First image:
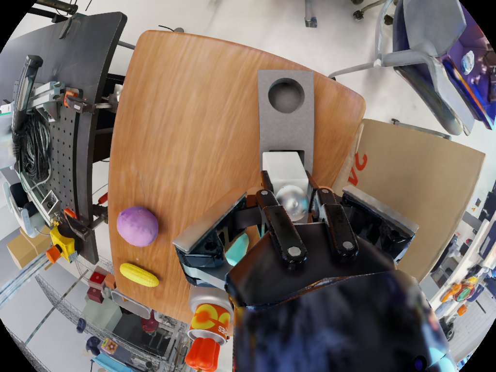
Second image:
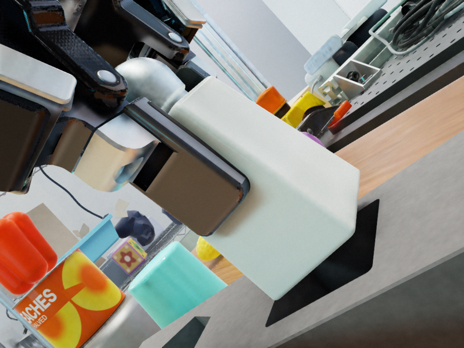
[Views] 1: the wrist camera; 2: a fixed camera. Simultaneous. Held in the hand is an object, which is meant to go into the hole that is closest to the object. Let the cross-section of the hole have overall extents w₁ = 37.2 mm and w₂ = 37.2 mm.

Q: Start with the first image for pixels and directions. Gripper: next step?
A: Tilt the object's tail end 4° to the left and 9° toward the top of the picture, pivoting on its leading end. Move the object 8 mm to the right. Then push it straight in.
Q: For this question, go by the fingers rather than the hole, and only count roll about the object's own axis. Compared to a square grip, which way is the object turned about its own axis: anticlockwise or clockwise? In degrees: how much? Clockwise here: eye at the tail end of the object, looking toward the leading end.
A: anticlockwise, 1°
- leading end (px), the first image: [279, 167]
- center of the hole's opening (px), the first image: [286, 167]
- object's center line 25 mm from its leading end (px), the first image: [283, 178]
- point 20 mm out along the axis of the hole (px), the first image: [288, 172]
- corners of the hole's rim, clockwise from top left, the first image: [268, 149], [304, 150], [302, 184], [269, 184]
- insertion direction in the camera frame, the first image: [0.08, -0.33, 0.94]
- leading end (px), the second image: [320, 234]
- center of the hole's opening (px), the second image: [324, 260]
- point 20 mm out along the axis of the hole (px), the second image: [278, 211]
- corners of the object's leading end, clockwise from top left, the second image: [295, 235], [362, 170], [357, 233], [275, 304]
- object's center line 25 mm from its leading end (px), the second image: [255, 185]
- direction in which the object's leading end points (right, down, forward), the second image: [0.80, 0.60, 0.06]
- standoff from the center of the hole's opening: 4 mm
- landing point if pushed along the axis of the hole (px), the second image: [330, 244]
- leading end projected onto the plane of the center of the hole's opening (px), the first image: [279, 166]
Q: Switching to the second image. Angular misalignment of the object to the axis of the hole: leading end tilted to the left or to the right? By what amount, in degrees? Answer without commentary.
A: right, 10°
